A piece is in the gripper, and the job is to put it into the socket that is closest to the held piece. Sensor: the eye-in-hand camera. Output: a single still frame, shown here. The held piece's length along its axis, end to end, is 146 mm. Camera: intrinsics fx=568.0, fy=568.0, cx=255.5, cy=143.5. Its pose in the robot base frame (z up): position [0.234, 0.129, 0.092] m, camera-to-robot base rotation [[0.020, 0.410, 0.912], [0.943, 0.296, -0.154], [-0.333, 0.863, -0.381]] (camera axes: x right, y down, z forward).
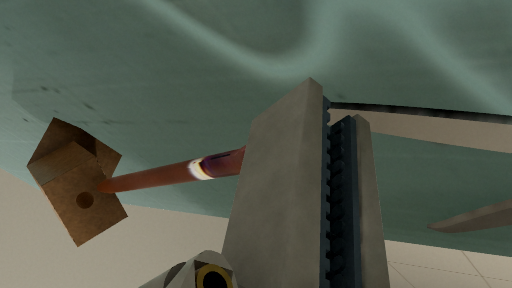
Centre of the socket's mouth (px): [85, 200]
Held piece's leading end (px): [100, 187]
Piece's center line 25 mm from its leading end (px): [121, 183]
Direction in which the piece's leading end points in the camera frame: [-0.56, 0.13, 0.82]
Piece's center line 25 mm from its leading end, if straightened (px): [115, 200]
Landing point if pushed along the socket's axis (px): [99, 186]
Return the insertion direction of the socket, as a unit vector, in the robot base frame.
[0.72, -0.63, -0.30]
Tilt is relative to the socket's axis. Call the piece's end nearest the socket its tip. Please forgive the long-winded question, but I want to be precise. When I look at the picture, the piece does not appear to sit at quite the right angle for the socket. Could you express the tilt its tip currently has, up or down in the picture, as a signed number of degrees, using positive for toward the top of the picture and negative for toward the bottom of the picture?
-15.3°
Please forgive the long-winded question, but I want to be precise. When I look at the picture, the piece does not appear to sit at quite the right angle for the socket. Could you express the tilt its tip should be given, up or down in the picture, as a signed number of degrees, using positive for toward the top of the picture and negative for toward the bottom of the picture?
+15.3°
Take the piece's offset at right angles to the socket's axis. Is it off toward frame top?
Yes
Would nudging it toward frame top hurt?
Yes
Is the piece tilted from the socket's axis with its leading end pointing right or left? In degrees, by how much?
6.4° left
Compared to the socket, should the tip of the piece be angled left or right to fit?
Right.
